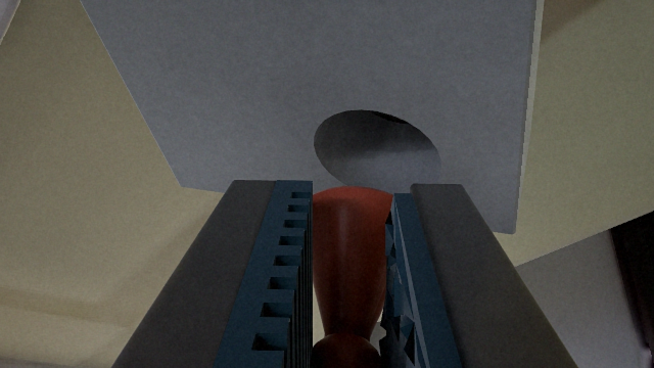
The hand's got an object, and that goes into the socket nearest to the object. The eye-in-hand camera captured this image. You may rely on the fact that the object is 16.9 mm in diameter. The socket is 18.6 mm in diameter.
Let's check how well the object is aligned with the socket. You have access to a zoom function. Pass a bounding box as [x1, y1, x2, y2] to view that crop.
[200, 18, 550, 368]
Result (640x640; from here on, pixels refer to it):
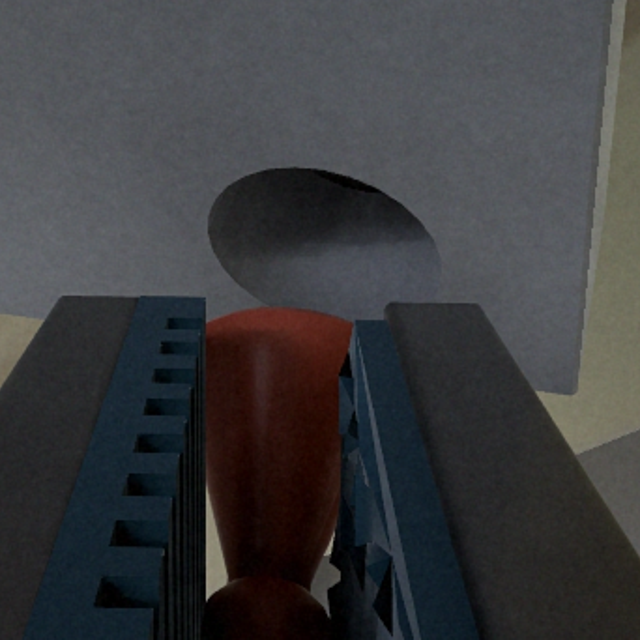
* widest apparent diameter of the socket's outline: 241 px
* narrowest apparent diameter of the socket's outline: 150 px
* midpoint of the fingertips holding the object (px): [265, 478]
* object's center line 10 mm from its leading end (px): [277, 489]
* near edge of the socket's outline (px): [347, 176]
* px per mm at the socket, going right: 12.9
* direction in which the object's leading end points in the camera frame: [0.11, -0.83, 0.55]
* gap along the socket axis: 10 mm
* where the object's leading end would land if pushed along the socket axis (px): [321, 266]

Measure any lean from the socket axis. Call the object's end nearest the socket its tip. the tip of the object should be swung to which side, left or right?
right

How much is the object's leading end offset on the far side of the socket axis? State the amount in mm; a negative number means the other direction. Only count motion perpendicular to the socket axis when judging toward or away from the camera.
+2

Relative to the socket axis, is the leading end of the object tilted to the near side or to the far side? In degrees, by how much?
2° to the near side

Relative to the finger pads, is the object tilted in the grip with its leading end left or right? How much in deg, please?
4° right
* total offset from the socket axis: 2 mm
